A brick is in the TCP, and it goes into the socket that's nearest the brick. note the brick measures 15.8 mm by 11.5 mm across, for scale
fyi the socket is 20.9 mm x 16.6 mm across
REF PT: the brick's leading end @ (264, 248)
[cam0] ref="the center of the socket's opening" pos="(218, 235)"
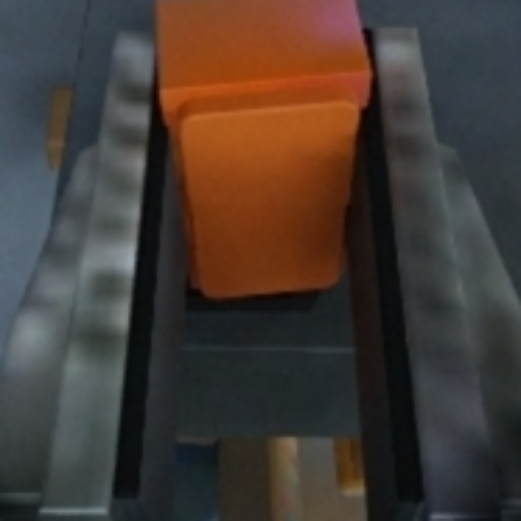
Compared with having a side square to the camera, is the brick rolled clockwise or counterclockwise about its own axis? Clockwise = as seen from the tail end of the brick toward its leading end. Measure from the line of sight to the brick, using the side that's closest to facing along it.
Counterclockwise
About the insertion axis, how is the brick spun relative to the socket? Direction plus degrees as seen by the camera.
CCW 6°
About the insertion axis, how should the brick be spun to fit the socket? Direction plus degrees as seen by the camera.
CW 6°
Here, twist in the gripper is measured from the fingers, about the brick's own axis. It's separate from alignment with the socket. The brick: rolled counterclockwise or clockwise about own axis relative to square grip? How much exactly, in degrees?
Counterclockwise, 6 deg
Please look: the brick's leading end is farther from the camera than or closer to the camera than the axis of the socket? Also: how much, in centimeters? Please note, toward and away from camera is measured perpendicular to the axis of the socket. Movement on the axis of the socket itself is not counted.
Closer, 1.0 cm
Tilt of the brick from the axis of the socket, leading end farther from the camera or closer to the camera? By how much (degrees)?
Farther, 1 deg
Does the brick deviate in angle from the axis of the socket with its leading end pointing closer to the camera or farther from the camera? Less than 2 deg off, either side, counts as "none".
none
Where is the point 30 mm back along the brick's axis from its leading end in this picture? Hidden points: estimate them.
(260, 58)
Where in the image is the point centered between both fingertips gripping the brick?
(266, 125)
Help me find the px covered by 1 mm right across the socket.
8.1
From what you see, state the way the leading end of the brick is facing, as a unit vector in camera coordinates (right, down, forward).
[0.04, 0.63, 0.78]
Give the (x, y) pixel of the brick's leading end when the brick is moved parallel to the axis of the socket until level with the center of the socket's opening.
(263, 307)
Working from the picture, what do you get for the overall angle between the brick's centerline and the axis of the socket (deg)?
1 deg
